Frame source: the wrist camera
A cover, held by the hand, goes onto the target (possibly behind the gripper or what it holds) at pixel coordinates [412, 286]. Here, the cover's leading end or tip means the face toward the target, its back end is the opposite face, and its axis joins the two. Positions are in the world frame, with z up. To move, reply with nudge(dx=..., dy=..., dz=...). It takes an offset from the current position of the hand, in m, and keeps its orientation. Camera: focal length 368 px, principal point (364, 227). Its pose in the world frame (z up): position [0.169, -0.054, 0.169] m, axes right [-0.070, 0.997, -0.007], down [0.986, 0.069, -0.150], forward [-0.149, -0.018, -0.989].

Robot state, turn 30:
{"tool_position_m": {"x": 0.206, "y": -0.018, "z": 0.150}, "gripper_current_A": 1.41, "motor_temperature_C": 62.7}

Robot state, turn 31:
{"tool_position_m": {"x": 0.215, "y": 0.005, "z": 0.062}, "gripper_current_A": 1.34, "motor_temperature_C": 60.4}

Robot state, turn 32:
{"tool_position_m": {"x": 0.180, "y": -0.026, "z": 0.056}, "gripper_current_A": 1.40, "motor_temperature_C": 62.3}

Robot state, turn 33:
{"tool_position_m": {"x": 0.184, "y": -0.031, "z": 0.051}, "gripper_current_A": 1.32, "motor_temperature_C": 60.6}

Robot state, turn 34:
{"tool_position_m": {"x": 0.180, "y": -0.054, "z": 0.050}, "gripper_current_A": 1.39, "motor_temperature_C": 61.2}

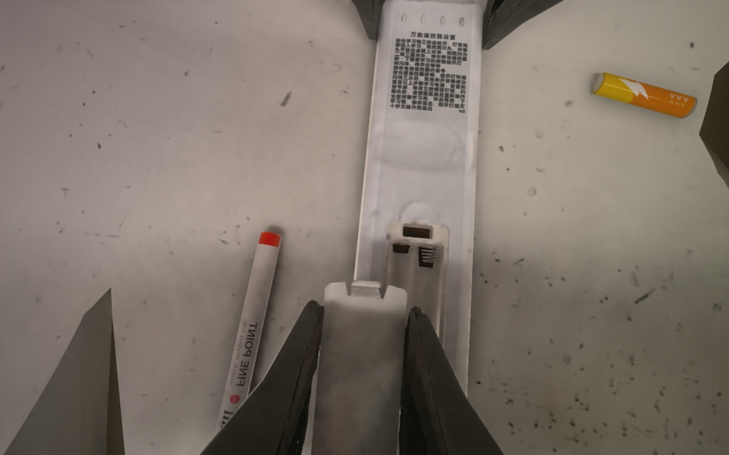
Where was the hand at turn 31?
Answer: {"x": 0.215, "y": 0.005, "z": 0.062}
